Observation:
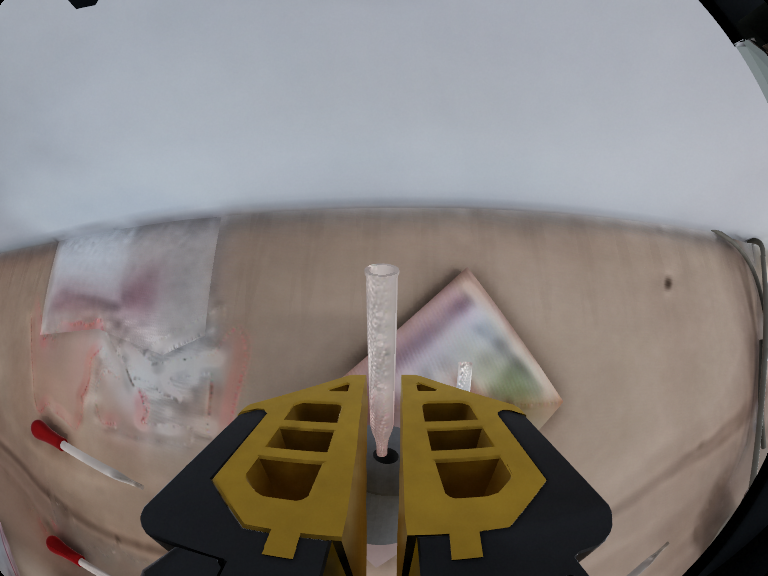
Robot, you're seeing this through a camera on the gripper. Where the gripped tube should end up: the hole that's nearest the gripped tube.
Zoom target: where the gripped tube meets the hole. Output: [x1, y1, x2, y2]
[320, 350, 450, 480]
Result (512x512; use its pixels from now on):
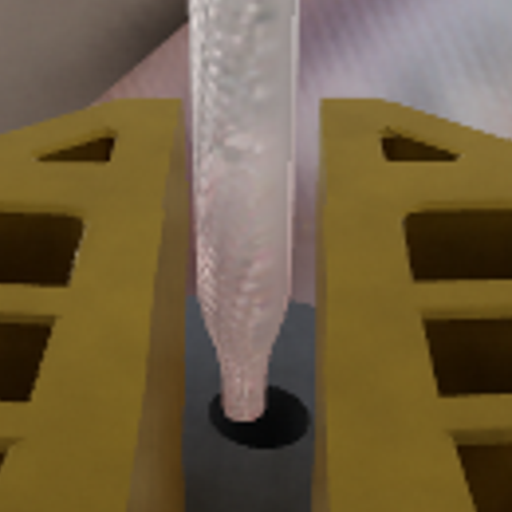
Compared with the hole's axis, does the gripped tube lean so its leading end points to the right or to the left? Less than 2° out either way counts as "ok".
Right
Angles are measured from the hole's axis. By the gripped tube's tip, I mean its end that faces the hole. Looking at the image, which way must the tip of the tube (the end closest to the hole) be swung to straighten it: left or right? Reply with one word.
left
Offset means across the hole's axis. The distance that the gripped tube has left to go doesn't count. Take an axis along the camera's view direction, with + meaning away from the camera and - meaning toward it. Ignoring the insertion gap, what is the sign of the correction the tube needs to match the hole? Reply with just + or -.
+
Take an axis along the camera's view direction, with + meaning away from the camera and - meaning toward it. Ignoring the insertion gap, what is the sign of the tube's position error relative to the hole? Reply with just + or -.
-
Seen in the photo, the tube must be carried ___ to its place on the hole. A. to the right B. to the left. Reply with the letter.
A
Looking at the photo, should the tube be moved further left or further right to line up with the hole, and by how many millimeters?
Further right, 1.4 mm
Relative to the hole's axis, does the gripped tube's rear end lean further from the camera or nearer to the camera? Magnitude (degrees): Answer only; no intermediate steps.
Nearer, 13.8°
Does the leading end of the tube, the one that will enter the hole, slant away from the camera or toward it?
away
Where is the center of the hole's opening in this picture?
(259,415)
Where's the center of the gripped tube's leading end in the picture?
(243,405)
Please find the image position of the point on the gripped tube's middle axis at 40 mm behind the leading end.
(244,18)
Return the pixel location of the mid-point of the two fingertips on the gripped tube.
(252,140)
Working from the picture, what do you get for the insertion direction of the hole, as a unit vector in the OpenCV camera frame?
[-0.12, 0.97, 0.21]
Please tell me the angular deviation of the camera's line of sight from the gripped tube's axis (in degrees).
35.9°
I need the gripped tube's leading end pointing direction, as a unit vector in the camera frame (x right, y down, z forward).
[0.00, 0.90, 0.43]
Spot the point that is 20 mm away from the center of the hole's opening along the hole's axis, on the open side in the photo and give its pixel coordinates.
(291,220)
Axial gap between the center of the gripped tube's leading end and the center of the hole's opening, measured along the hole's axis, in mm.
2.4 mm
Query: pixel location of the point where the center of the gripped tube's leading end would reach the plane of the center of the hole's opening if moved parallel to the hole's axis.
(240,426)
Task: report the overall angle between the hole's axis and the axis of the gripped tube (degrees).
14.6°
